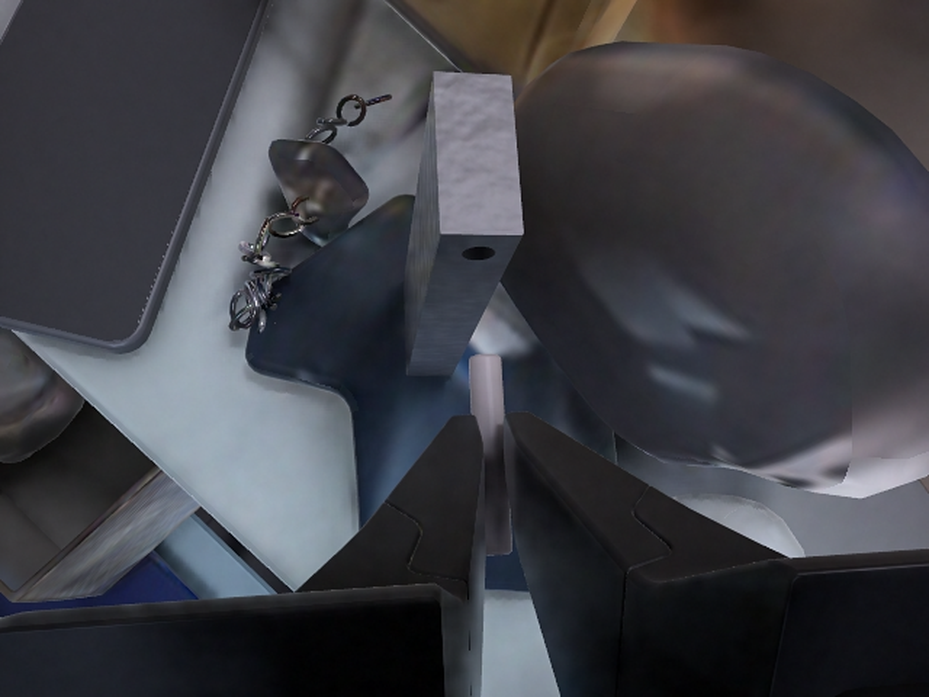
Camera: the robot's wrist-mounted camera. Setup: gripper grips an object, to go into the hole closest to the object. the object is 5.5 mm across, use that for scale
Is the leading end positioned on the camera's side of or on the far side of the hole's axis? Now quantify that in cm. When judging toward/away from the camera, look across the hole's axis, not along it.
camera's side, 0.2 cm
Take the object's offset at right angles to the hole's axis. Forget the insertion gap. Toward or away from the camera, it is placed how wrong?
Too much toward the camera
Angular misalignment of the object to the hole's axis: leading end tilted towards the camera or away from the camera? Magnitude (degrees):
towards, 4 deg
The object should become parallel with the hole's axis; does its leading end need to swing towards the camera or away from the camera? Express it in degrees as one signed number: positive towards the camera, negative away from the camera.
-4
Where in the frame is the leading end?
[484, 356]
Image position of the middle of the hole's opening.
[478, 253]
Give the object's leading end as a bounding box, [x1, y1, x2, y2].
[468, 353, 500, 359]
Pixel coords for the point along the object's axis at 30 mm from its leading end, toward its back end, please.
[494, 536]
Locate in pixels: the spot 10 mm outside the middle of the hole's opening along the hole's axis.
[481, 305]
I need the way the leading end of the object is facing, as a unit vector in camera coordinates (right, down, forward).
[-0.05, -0.98, 0.20]
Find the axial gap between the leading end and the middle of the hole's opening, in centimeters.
2.0 cm
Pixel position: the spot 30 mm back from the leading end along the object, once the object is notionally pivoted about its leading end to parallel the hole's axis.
[495, 536]
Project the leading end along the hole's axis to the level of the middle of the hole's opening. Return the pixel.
[478, 249]
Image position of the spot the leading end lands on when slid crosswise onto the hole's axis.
[484, 358]
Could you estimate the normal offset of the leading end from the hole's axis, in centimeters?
0.2 cm
